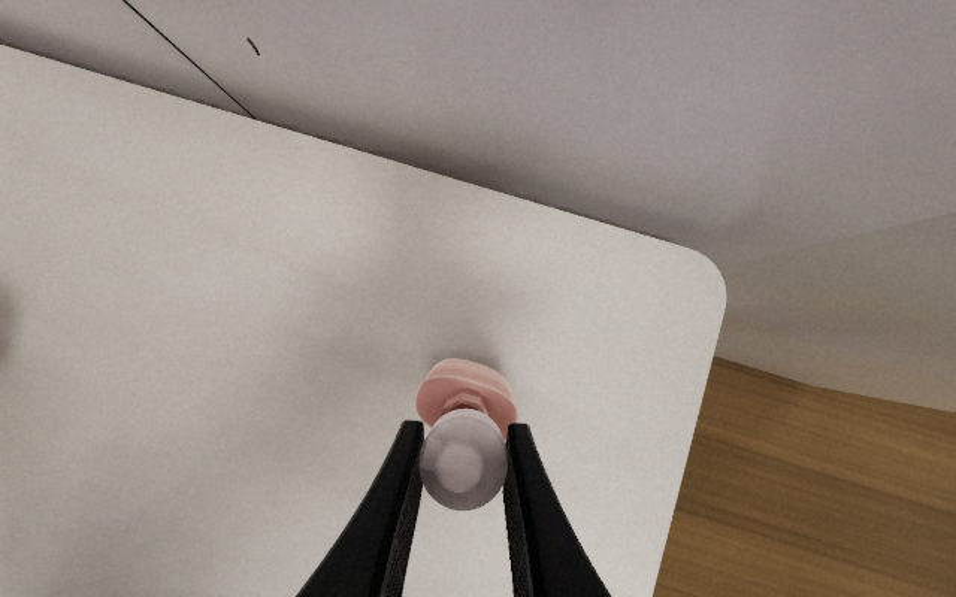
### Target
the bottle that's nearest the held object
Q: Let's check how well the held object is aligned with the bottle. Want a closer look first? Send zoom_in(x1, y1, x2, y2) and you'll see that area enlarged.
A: zoom_in(360, 350, 530, 520)
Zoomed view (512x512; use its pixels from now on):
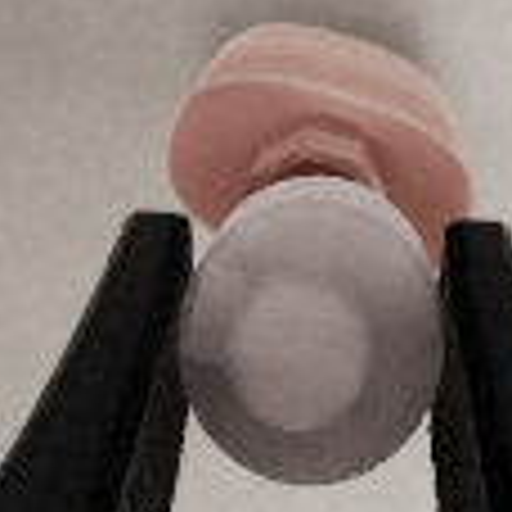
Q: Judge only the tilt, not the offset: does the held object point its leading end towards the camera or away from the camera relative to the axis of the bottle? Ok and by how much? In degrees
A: 4° away
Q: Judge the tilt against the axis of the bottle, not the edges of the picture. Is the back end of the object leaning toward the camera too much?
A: Yes
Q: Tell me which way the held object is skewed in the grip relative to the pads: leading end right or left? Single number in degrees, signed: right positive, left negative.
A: 2
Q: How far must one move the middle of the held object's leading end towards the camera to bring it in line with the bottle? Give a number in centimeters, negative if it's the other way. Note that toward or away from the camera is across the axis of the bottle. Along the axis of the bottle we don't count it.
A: 0.0
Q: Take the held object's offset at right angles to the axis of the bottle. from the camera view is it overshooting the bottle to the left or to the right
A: to the right
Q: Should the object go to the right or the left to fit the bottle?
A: It should go to the left.
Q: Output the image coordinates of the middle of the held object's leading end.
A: (316, 296)
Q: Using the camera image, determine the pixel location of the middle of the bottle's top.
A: (311, 226)
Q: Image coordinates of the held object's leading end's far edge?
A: (300, 423)
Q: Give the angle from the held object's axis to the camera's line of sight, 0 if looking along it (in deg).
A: 16
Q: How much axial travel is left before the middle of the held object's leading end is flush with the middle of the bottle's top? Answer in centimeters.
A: 2.3 cm
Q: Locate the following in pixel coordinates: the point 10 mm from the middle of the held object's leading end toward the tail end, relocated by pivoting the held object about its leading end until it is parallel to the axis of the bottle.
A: (312, 335)
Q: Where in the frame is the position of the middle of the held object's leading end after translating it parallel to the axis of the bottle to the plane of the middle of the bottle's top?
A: (324, 230)
